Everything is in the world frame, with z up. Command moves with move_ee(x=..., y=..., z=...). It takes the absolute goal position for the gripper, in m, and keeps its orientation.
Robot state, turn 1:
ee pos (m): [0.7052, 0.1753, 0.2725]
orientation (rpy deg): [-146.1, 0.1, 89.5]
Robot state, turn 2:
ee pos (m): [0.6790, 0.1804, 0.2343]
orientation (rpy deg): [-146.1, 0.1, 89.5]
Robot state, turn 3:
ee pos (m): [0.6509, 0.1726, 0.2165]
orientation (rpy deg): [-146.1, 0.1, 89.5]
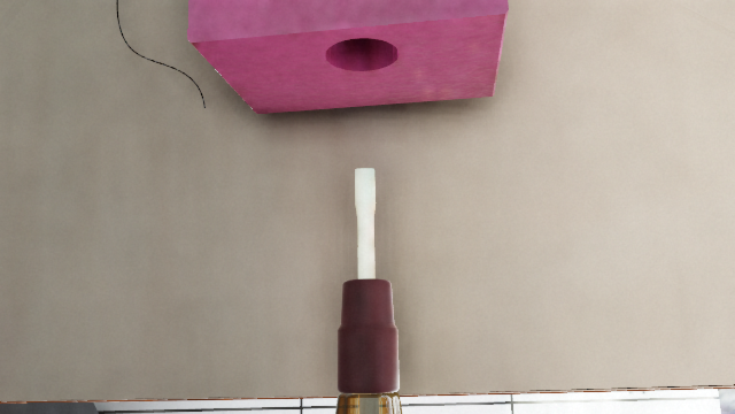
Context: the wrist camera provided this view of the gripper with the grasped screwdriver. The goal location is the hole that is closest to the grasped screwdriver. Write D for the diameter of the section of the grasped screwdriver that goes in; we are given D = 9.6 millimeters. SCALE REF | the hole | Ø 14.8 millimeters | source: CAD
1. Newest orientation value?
[-146.1, 0.1, 89.5]
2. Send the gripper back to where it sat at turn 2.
move_ee(x=0.6790, y=0.1804, z=0.2343)
